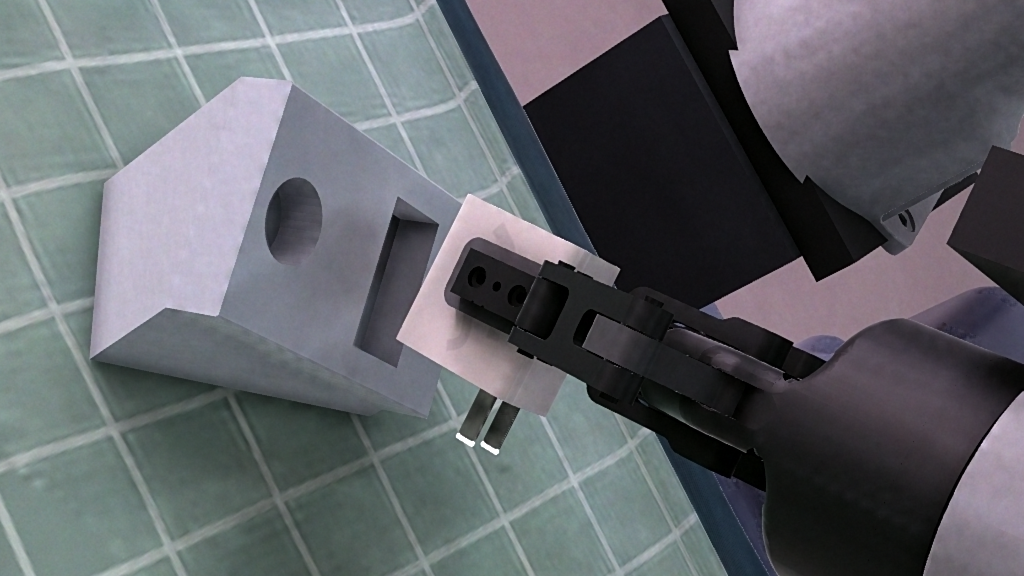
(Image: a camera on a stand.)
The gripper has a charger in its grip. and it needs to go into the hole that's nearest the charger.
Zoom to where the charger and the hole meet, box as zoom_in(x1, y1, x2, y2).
zoom_in(280, 50, 630, 400)
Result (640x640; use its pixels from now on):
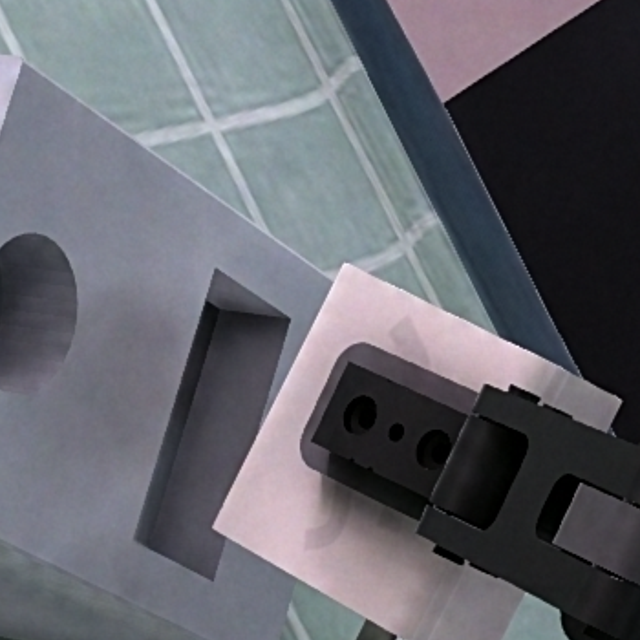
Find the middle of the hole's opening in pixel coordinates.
(214, 426)
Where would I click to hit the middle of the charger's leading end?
(310, 409)
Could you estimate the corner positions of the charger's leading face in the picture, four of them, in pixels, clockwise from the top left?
(338, 259), (411, 298), (283, 554), (205, 523)
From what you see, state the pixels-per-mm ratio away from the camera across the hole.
3.3
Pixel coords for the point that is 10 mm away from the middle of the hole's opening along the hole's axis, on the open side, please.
(261, 433)
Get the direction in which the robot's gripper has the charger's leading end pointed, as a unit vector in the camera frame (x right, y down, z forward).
[-0.70, -0.37, 0.61]
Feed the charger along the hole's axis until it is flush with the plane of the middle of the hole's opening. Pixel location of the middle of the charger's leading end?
(195, 392)
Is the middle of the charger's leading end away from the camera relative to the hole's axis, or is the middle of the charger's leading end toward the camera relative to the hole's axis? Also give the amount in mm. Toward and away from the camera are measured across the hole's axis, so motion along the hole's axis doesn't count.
toward, 7.1 mm
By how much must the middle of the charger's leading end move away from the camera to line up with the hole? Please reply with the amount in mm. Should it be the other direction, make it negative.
7.1
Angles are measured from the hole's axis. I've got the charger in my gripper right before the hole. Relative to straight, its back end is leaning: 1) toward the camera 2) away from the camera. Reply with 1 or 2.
1
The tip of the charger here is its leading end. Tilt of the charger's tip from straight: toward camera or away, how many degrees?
Away, 7.4°
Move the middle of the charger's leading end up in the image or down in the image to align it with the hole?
down
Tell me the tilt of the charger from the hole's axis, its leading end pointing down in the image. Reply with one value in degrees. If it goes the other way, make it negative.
-14.9
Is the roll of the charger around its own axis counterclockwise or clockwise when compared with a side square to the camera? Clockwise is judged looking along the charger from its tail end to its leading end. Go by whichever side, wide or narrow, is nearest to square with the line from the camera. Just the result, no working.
counterclockwise
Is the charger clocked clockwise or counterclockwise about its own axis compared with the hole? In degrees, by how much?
counterclockwise, 4.2°
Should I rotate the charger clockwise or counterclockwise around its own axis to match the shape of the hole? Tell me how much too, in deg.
clockwise, 4.2°
